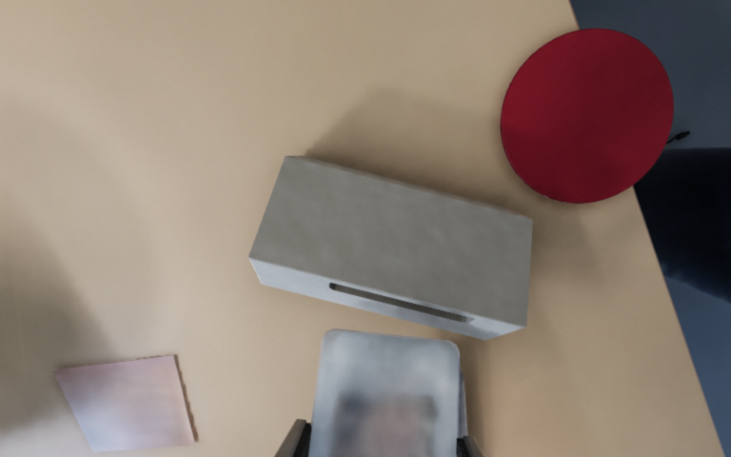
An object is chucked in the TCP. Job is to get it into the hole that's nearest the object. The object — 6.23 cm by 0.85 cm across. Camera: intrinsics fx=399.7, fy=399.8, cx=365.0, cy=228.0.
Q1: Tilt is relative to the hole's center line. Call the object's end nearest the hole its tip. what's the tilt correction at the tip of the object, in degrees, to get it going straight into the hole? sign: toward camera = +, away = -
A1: -4.8°
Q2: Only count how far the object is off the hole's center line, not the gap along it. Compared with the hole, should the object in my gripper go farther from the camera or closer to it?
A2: It should go closer to the camera.
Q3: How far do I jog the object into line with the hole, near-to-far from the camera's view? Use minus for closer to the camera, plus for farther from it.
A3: -11 mm
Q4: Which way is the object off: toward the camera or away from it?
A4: Away from the camera, 11 mm.
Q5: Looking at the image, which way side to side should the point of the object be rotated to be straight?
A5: Right
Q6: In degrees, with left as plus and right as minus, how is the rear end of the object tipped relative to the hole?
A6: -6.8°
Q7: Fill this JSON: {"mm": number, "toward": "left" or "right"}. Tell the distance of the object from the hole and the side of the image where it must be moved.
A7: {"mm": 1, "toward": "right"}
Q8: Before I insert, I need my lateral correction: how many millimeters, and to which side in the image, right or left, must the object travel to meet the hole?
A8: 1 mm, right
